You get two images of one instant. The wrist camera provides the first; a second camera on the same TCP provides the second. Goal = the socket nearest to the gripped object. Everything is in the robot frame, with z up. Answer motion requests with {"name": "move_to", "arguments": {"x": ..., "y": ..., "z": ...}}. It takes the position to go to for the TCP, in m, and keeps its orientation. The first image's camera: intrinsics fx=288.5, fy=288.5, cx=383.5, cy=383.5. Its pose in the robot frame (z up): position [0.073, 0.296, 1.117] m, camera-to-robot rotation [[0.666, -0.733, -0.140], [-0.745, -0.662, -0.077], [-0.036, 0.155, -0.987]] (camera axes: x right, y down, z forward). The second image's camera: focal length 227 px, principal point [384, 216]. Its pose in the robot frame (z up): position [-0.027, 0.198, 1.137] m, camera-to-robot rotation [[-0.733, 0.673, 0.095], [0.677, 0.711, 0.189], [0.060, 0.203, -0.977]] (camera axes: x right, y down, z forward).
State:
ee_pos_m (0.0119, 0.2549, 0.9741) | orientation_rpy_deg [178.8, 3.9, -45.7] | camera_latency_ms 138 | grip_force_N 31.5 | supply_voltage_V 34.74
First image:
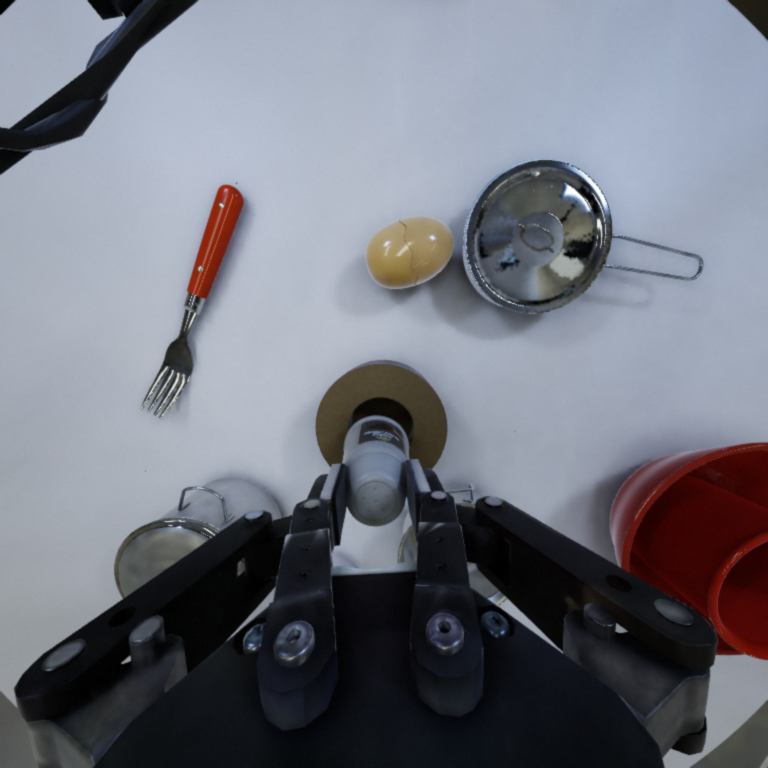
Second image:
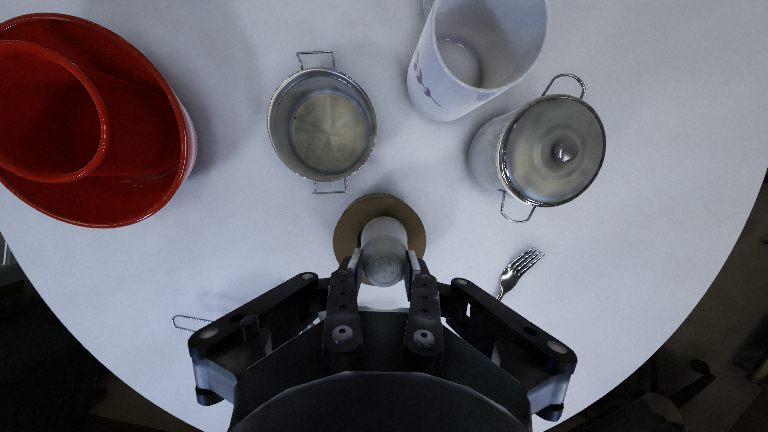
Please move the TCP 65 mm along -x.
{"name": "move_to", "arguments": {"x": -0.0531, "y": 0.2549, "z": 0.9741}}
